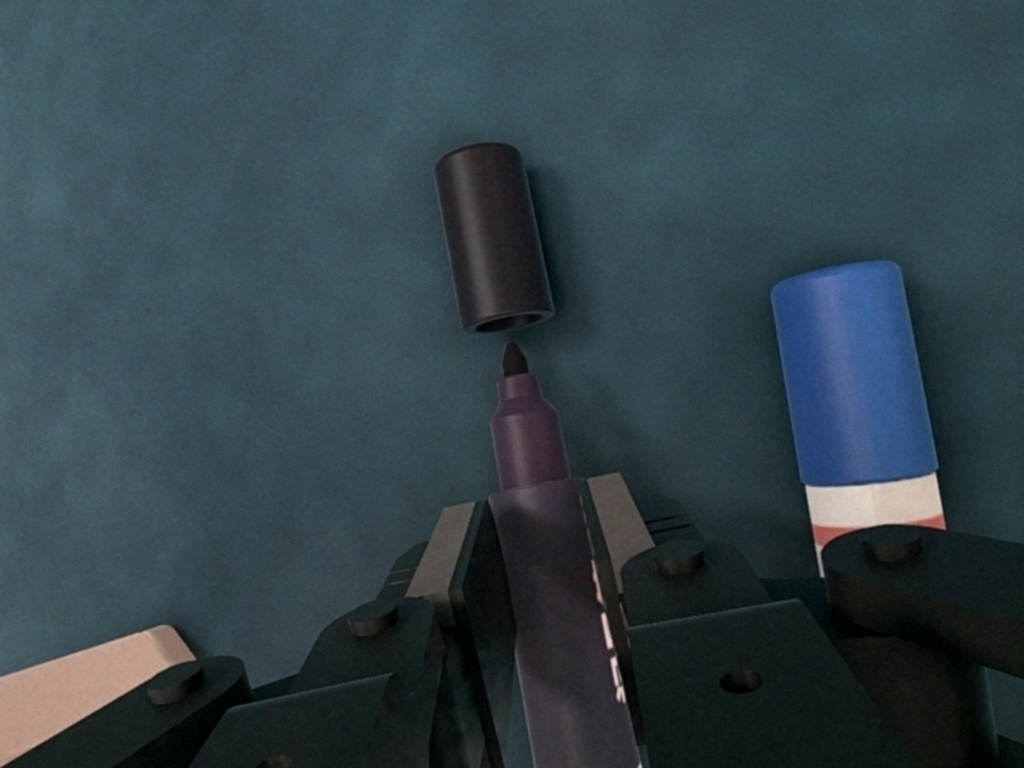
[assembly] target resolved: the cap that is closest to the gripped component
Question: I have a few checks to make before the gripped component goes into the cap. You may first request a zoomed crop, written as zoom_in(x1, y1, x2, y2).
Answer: zoom_in(420, 250, 680, 510)
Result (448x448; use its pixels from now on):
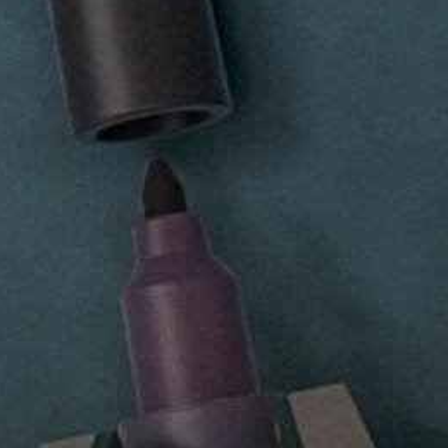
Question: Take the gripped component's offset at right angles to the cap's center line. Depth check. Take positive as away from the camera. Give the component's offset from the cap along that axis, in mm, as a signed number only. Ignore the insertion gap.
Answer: -7.8
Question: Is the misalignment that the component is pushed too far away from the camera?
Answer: No
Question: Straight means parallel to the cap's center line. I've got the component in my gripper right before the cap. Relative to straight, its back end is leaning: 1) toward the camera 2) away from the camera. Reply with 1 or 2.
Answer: 1
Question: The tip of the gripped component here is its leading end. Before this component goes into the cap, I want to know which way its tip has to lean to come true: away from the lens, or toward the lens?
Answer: Toward the lens
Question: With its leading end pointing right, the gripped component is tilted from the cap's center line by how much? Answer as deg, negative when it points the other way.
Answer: 1
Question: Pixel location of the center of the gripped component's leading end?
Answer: (155, 159)
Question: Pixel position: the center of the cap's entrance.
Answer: (152, 126)
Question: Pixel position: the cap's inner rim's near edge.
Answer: (150, 115)
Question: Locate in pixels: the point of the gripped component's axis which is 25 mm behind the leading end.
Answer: (200, 402)
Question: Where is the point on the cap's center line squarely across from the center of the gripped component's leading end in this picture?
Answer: (161, 170)
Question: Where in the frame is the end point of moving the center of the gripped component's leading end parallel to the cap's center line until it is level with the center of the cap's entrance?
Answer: (146, 113)
